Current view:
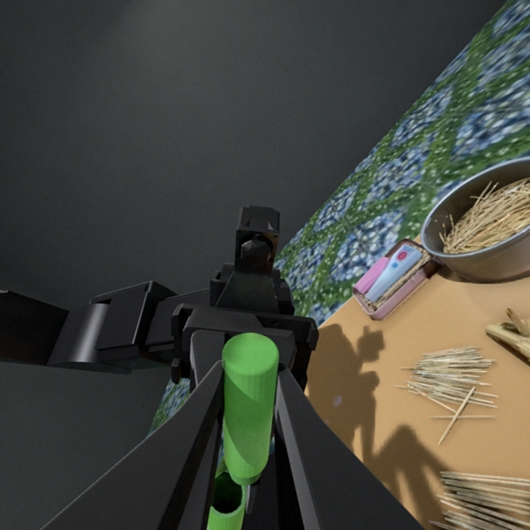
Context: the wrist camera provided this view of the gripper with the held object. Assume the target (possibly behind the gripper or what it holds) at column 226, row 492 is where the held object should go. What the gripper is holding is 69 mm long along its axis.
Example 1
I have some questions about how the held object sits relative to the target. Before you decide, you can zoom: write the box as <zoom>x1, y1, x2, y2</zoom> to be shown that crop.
<zoom>120, 330, 320, 530</zoom>
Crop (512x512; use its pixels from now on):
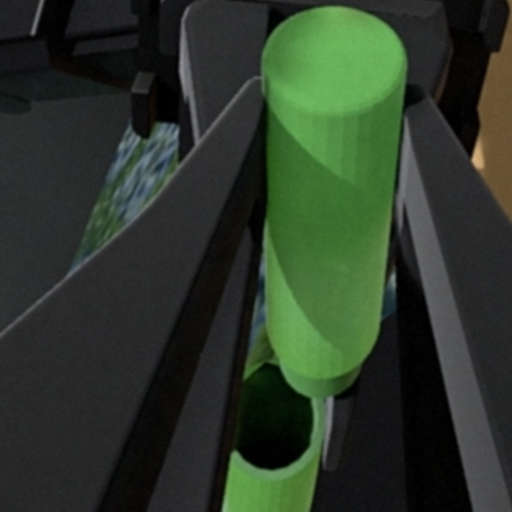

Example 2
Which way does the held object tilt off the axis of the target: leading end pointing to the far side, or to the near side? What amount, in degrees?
Far side, 4°

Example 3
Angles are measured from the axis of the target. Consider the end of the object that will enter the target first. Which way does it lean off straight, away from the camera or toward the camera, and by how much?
Away from the camera, 4°

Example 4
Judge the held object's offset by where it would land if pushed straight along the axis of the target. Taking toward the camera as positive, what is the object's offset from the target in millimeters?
-1.9 mm

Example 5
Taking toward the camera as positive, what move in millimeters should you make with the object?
1.9 mm

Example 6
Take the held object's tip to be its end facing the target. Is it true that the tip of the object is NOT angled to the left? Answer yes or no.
yes

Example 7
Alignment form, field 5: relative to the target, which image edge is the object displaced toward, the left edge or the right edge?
Right edge

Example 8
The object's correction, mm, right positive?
-6.6 mm
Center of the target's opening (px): (273, 416)
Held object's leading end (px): (321, 349)
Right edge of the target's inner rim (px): (317, 423)
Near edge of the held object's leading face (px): (315, 398)
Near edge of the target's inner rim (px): (264, 470)
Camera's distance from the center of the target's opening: 16.7 cm

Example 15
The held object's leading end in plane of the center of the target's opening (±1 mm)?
No
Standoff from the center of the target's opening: 17.5 mm
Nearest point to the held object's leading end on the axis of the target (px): (281, 355)
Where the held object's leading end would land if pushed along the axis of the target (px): (311, 410)
